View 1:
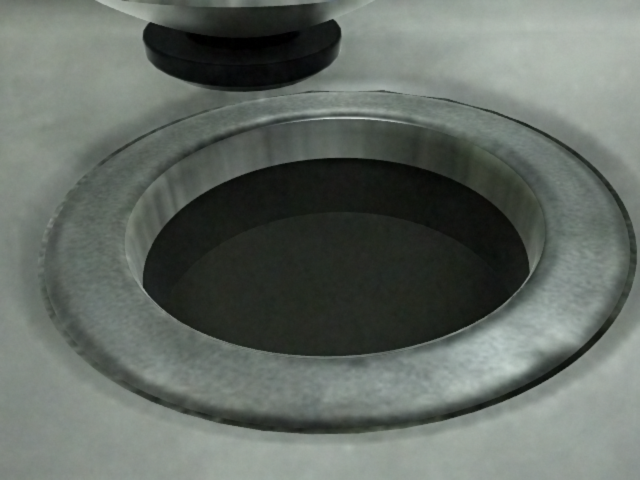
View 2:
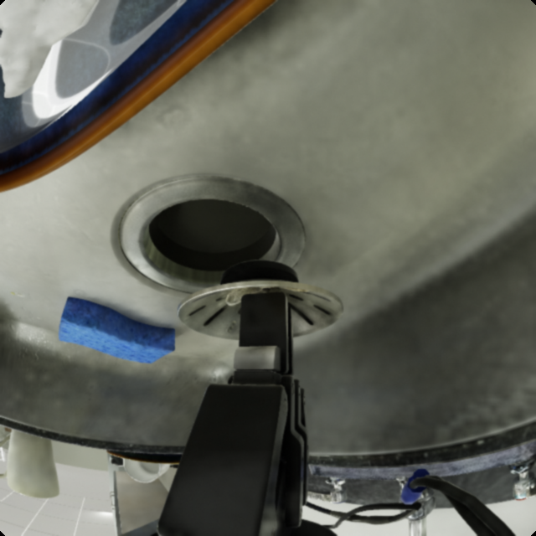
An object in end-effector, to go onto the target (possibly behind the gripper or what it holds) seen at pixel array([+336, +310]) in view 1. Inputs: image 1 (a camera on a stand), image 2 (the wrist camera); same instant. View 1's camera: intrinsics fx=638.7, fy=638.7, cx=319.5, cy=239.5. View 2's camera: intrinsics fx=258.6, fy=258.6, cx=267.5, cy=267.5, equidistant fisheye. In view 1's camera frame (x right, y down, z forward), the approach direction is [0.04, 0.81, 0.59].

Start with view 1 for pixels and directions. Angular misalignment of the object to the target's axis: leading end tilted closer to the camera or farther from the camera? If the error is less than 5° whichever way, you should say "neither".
neither
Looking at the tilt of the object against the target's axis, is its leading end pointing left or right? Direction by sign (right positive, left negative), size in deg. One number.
-3
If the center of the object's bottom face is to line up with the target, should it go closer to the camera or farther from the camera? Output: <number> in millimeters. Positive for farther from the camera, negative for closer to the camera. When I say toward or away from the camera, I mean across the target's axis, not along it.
-24.3
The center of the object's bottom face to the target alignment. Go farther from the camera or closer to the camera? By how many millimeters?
closer, 24.3 mm
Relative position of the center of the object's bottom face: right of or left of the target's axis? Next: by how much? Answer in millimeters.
left, 16.2 mm
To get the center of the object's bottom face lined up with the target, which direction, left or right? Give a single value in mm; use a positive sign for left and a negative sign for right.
-16.2
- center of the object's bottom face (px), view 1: (244, 59)
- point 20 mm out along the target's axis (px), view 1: (333, 242)
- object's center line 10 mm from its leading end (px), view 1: (242, 13)
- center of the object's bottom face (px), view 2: (259, 275)
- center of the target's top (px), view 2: (213, 216)
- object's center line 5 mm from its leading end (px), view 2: (259, 283)
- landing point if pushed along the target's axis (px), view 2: (254, 207)
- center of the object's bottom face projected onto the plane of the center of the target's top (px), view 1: (267, 254)
